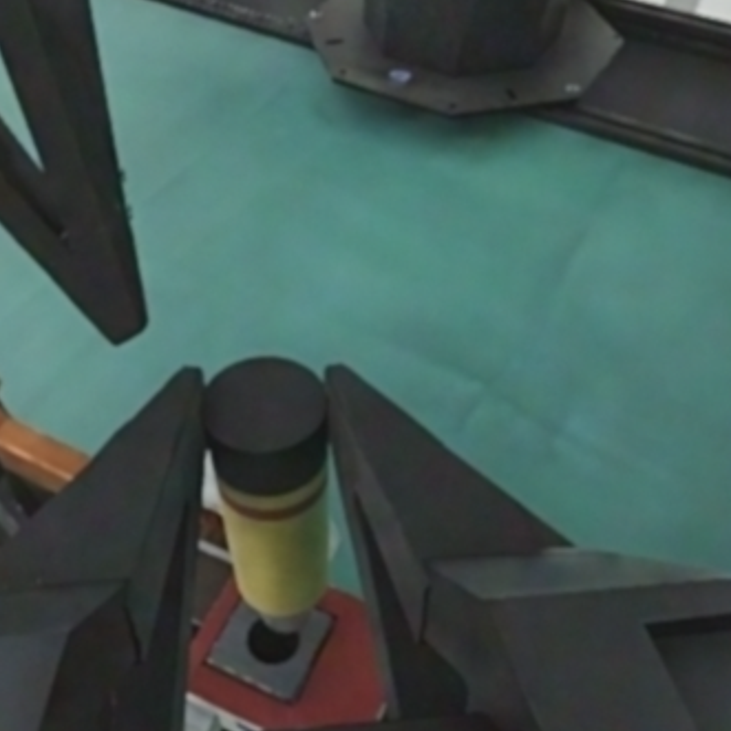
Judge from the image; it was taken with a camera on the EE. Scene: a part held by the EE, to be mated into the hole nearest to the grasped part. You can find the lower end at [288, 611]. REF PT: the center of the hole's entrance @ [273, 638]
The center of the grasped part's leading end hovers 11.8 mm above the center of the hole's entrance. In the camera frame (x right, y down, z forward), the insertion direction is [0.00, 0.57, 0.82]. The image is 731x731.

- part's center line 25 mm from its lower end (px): [282, 565]
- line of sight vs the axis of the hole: 22°
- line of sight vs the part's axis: 25°
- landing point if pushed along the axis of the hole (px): [289, 629]

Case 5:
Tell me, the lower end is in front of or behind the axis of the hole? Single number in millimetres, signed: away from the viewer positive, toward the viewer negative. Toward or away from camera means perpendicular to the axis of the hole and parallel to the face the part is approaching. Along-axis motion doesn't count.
2

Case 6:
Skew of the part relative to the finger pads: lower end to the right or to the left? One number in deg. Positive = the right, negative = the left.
2

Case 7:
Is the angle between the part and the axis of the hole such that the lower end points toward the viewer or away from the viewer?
toward

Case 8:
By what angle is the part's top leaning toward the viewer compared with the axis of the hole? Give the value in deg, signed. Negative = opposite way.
-2

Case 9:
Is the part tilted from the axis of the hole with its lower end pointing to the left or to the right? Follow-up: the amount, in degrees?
0°
